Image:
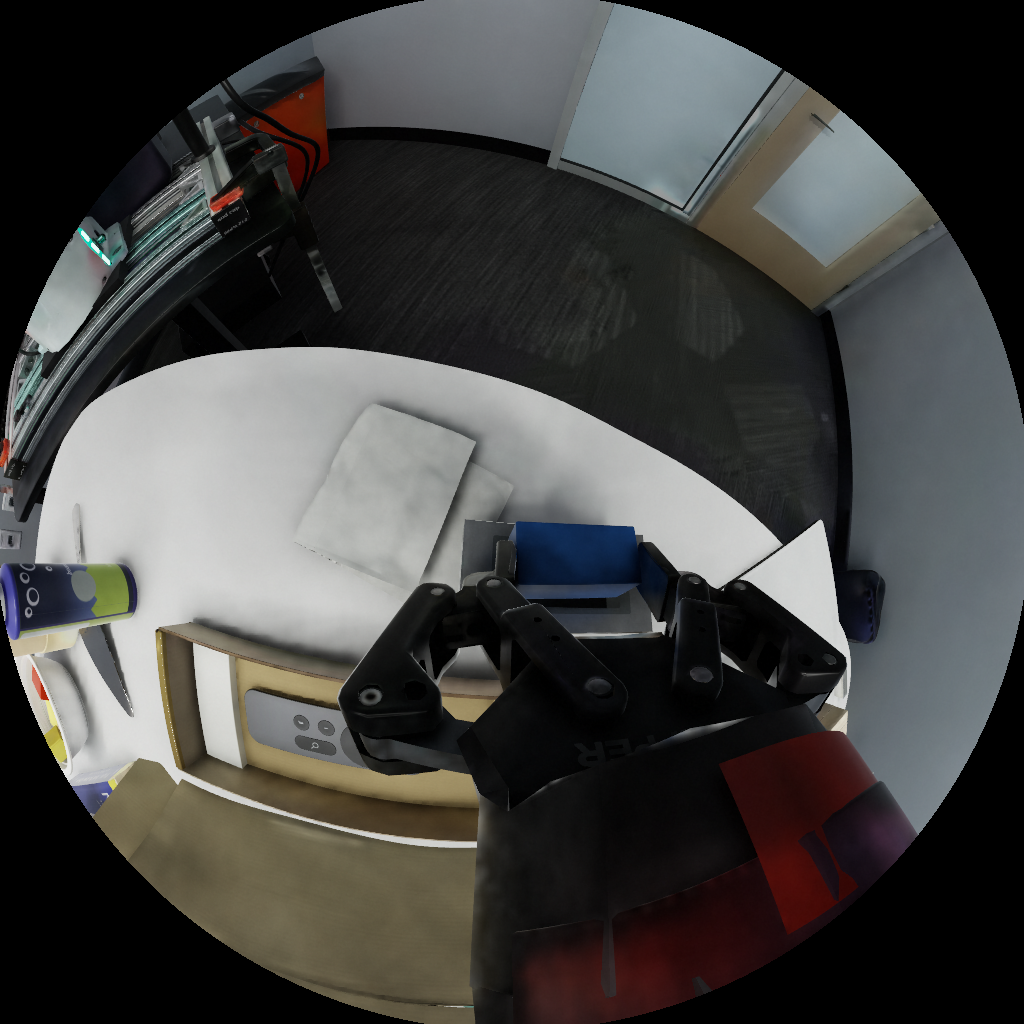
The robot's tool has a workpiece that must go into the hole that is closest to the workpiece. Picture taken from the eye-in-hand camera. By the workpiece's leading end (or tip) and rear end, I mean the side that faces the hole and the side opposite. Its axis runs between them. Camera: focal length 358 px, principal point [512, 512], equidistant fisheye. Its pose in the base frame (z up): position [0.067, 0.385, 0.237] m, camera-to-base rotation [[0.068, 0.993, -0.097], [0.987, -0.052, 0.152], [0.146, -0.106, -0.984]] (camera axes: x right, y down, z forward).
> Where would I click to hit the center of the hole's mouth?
[564, 576]
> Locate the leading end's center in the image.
[562, 571]
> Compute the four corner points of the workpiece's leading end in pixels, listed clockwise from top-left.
[505, 543], [610, 546], [617, 597], [506, 599]
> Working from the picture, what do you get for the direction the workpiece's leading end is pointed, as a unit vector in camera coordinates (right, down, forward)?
[-0.18, 0.43, 0.88]
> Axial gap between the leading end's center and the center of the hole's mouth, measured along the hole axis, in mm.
2.8 mm
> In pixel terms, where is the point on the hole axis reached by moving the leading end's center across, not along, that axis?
[565, 574]
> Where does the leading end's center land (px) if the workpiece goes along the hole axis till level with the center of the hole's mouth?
[560, 573]
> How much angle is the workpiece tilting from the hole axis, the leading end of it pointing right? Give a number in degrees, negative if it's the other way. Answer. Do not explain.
0
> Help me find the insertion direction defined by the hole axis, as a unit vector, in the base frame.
[0.33, -0.07, -0.94]
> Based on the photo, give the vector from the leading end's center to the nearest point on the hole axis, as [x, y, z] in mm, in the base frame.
[1.7, 1.5, 0.5]
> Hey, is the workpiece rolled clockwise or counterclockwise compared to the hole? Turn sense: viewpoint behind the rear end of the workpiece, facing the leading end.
Counterclockwise
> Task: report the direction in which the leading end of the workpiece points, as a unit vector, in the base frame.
[0.33, -0.07, -0.94]
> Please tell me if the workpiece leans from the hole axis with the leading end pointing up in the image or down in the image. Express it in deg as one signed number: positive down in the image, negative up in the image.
0
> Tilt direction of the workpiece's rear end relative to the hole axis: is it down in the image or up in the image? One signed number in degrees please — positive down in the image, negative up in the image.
0
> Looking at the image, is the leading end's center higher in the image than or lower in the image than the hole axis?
Higher
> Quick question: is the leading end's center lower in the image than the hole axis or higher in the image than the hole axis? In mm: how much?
Higher, 1.6 mm
